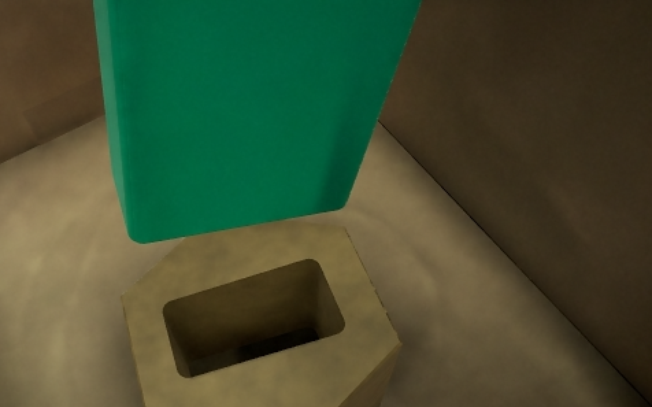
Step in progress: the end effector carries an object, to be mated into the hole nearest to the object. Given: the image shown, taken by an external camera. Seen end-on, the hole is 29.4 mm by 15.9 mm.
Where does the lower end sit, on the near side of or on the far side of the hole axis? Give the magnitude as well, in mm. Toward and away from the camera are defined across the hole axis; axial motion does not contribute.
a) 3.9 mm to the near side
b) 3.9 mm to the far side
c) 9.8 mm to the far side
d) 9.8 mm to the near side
b
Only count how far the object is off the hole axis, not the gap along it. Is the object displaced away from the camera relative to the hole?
Yes
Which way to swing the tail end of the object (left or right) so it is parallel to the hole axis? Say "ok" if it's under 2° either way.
Left
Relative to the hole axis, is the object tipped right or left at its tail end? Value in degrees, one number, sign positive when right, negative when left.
13
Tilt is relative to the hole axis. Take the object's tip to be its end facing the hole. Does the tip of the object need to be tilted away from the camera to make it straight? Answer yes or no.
yes
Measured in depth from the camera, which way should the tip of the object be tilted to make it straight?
Away from the camera
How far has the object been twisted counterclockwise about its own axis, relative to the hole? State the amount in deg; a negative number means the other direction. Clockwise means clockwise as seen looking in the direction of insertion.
1
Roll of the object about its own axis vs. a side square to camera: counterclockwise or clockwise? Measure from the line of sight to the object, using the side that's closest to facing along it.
Counterclockwise
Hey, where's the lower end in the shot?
(226, 186)
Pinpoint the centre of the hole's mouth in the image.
(249, 316)
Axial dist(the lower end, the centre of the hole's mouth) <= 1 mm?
No
